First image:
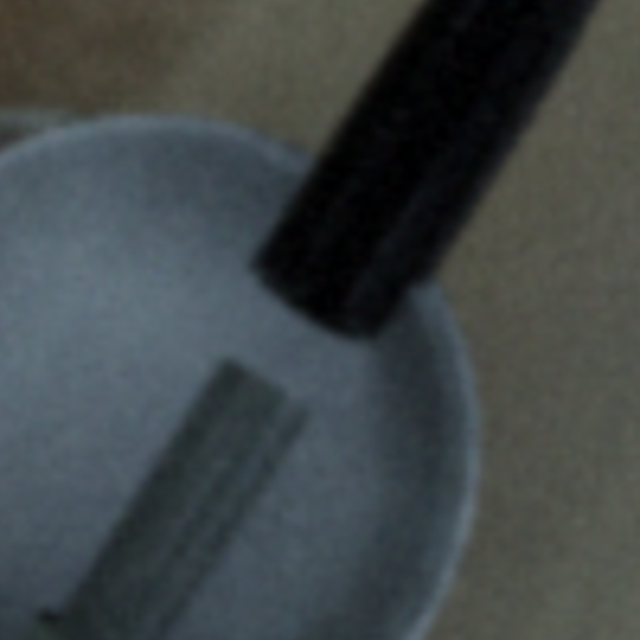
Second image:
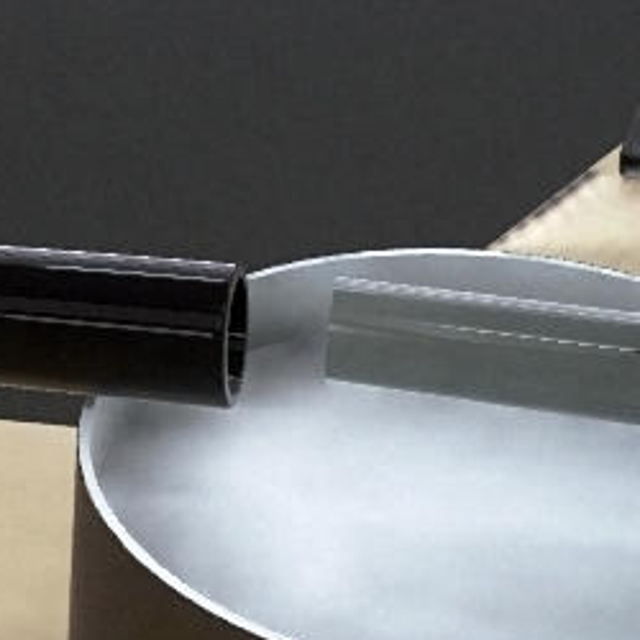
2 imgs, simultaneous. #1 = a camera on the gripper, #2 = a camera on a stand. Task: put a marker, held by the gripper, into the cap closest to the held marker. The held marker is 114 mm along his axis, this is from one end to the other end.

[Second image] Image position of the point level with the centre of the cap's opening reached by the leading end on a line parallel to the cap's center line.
[236, 318]
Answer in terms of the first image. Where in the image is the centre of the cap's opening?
[309, 307]
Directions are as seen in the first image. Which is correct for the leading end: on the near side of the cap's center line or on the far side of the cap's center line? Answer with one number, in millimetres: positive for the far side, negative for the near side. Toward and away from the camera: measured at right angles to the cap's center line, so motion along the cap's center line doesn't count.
-1.5
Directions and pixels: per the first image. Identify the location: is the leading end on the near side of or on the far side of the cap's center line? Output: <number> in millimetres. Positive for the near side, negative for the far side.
1.5
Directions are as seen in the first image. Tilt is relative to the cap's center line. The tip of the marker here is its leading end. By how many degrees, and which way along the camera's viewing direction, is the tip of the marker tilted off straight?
4° toward the camera
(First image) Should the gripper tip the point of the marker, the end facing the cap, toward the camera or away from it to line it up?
Away from it
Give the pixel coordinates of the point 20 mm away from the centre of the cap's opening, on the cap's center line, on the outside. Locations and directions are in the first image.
[184, 503]
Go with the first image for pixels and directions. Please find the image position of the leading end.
[268, 384]
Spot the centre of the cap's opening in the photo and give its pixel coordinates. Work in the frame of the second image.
[237, 336]
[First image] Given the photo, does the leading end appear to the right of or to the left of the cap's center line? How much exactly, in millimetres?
0.6 mm right
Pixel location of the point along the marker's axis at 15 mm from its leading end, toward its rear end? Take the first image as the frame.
[173, 533]
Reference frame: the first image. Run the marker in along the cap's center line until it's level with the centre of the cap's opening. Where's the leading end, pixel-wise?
[316, 308]
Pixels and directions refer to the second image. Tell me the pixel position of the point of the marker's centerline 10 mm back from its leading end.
[460, 344]
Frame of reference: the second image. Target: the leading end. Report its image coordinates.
[331, 327]
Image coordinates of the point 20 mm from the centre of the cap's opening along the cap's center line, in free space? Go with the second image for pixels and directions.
[491, 359]
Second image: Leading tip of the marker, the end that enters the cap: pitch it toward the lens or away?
Away
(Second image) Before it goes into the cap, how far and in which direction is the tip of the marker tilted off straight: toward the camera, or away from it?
3° toward the camera
